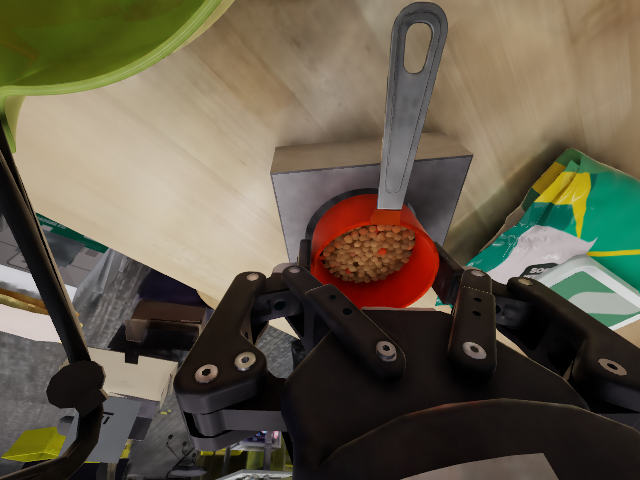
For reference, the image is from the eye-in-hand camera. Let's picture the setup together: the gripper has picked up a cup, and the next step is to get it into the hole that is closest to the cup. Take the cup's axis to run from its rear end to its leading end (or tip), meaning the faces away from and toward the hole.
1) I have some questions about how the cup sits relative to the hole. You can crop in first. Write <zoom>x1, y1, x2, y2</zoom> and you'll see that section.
<zoom>250, 100, 480, 330</zoom>
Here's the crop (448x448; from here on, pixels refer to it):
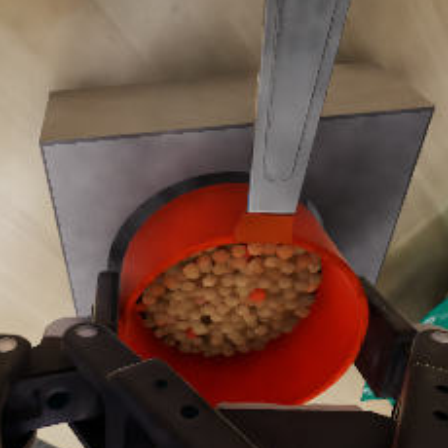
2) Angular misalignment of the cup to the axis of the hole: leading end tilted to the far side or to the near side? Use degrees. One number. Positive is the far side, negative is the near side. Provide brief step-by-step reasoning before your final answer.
If it were straight, the cup would be seen about 43° from end-on
It's seen about 36° from end-on
Its rear end leans 43 - 36 = 7° to the near side, so its leading end points to the far side
Answer: 7
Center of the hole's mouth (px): [216, 268]
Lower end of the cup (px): [223, 276]
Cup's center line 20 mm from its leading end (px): [233, 312]
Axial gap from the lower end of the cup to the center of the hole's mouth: 6.2 mm
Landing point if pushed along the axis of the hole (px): [220, 265]
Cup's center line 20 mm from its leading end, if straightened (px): [235, 317]
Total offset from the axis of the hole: 1.9 mm
